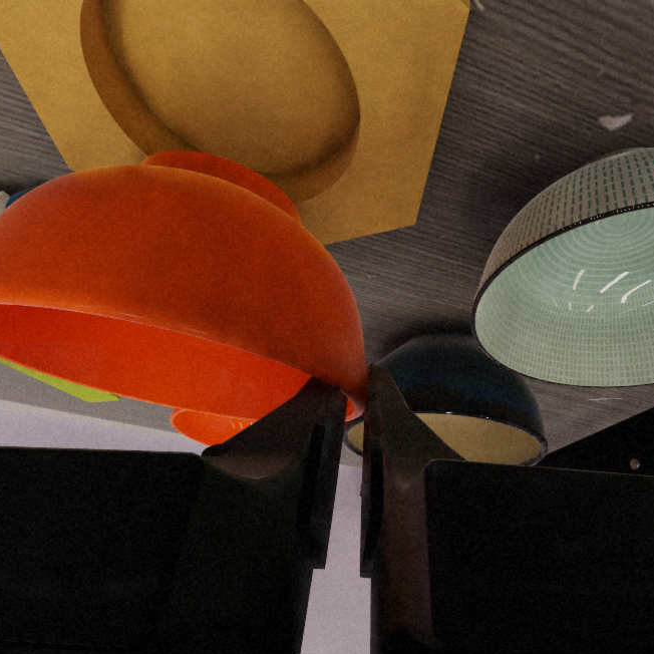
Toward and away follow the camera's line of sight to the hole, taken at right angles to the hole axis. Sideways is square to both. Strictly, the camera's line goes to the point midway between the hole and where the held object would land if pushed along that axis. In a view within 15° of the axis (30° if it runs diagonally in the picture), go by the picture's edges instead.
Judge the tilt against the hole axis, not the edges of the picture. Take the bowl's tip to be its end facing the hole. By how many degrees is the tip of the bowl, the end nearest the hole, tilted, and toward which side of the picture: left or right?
3° to the left
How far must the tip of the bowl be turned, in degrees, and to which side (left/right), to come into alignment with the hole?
3 degrees, right
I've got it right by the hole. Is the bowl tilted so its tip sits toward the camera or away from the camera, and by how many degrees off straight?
Tip toward the camera, 10°
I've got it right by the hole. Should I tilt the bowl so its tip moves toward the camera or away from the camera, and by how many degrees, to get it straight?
Tip away from the camera, 10°
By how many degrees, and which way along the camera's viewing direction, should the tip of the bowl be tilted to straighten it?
10° away from the camera
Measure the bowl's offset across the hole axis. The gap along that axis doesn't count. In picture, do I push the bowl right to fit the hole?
No
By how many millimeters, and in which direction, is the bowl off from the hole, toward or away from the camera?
18.1 mm away from the camera
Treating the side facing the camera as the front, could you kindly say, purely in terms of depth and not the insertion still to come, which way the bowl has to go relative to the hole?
Toward the front
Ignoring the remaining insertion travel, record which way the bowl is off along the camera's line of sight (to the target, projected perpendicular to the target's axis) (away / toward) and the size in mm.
Away, 18.1 mm
